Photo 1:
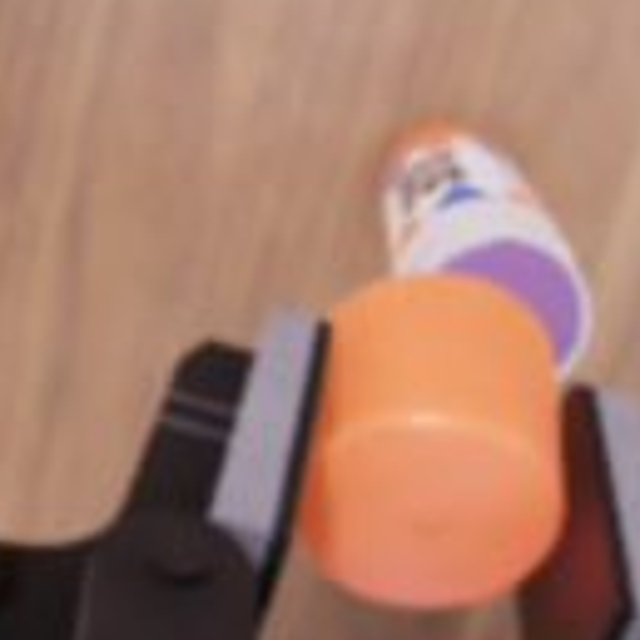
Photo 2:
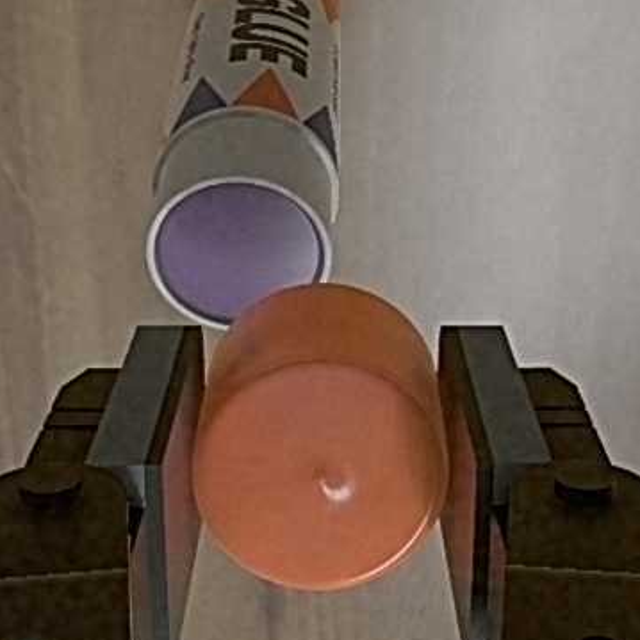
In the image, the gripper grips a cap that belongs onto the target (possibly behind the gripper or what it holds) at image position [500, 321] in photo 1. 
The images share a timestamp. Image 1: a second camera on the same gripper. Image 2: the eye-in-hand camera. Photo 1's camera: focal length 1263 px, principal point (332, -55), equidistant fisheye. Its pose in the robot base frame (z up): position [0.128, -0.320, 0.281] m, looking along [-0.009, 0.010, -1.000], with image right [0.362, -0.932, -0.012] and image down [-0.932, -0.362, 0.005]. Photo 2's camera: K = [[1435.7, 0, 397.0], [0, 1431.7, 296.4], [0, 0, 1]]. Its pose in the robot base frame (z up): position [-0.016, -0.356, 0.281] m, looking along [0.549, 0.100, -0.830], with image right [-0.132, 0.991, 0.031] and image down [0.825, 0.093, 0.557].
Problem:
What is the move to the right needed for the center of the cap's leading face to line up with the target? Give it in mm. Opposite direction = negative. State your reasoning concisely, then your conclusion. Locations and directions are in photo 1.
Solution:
Leading end at (432, 372), target at (500, 321)
Gap along the axis ≈ 29.5 mm
Pushed straight on, it lands at (418, 299)
Its miss has a component of 72.1 px to the left
Scale that way ≈ 7.46 px/mm
Offset = 72.1 / 7.46 = 9.7 mm
Final answer: 9.7

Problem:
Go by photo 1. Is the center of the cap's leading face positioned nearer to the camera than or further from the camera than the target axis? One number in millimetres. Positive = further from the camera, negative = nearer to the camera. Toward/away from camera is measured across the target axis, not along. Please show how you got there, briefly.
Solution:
Photo 1: leading end at (432, 372), target at (500, 321)
Photo 2: leading end at (322, 392), target at (239, 257)
Let g be the gap along the axis, d the offset away from photo 1's camera, and s the offset to the right in photo 1
s ≈ -9.7 mm
In photo 1 it looks 2.6 mm out along the axis: 0.32 g + 0.94 d + 0.08 s = 2.6
In photo 2 it looks 14.8 mm out along the axis: 0.54 g - 0.65 d + 0.53 s = 14.8
Solving: g = 29.3 mm, d = -6.4 mm
Final answer: -6.4

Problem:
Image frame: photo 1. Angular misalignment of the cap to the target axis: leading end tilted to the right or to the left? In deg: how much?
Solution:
Right, 9°

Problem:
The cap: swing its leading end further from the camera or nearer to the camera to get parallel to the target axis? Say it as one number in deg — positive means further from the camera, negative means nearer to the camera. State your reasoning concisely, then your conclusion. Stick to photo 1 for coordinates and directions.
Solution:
Leading end at (432, 372)
20 mm back along its center line: (427, 489)
If it were straight, that would be at (446, 440)
The difference has a component of 45.3 px further from the camera
At about 9.16 px/mm, that's 45.3 / 9.16 = 4.9 mm
Its back end leans asin(4.9 / 20) = 14° that way, so its leading end points nearer to the camera
Final answer: 14
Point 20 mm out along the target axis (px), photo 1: (519, 369)
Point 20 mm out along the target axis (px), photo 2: (229, 343)
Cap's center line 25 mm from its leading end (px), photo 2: (320, 479)
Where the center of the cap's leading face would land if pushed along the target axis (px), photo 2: (325, 259)

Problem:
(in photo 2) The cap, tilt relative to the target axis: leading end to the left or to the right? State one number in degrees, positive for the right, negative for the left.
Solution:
1

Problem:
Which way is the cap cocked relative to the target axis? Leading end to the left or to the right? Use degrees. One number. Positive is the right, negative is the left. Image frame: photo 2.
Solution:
1
